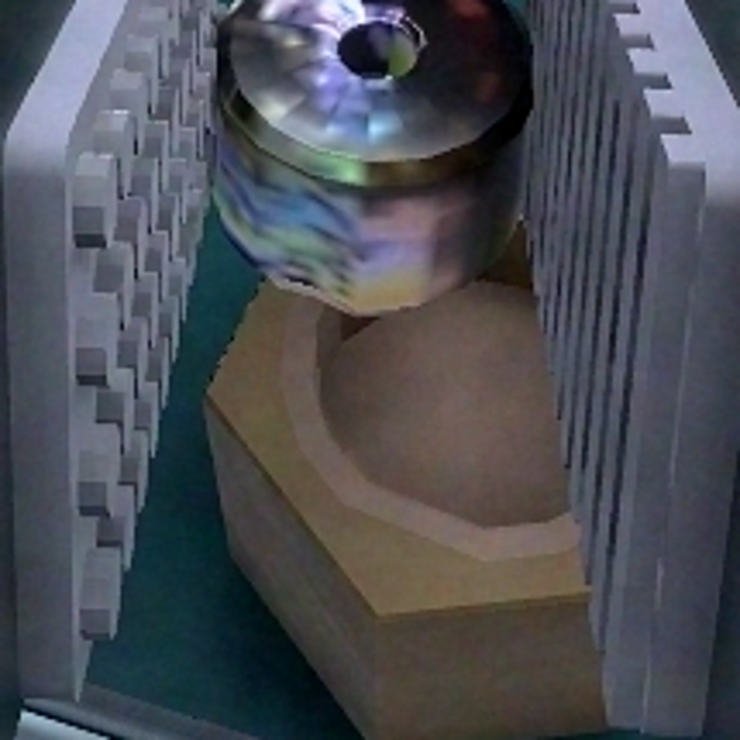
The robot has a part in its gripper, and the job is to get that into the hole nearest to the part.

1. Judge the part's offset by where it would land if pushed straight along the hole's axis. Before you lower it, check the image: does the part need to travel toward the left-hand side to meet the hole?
No
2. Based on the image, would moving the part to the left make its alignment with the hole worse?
Yes
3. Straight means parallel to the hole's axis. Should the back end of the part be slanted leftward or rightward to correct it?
It should be slanted leftward.
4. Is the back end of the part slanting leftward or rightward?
It slants rightward.
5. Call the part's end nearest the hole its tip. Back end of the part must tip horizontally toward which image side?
Left
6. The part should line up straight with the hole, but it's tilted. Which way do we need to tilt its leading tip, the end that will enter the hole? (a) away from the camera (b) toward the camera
a
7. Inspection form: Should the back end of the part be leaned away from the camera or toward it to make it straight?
The back end should be leaned 7° toward the camera.
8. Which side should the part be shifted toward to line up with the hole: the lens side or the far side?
the far side
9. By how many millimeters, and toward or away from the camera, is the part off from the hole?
1.5 mm toward the camera.
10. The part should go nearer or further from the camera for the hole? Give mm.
Further, 1.5 mm.
